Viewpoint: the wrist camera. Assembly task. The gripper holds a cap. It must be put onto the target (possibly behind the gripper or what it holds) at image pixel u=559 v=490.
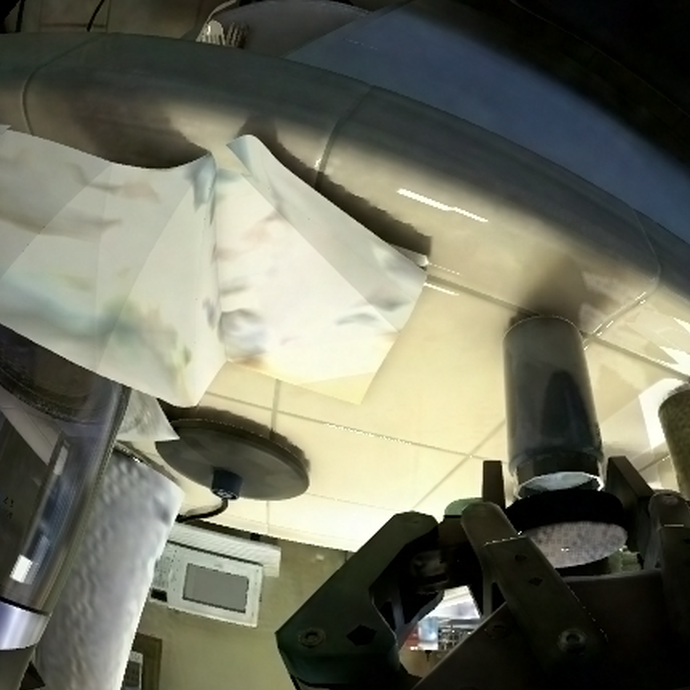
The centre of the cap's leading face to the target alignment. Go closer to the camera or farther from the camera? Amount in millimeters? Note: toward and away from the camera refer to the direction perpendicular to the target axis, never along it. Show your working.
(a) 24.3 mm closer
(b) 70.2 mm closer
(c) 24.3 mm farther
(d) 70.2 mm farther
Leading end at (561, 517), target at (559, 490)
Gap along the axis ≈ 19.7 mm
Pushed straight on, it lands at (556, 467)
Its miss has a component of 23.3 px closer to the camera
Scale that way ≈ 0.96 px/mm
Offset = 23.3 / 0.96 = 24.3 mm
Answer: c

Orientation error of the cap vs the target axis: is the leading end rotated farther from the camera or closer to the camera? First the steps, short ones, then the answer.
If it were straight, the cap would be seen about 72° from end-on
It's seen about 66° from end-on
Its tail end leans 72 - 66 = 6° closer to the camera, so its leading end points farther from the camera
Answer: Farther
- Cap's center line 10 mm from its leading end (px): (564, 542)
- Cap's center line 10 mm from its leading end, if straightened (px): (564, 543)
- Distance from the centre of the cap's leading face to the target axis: 24.3 mm
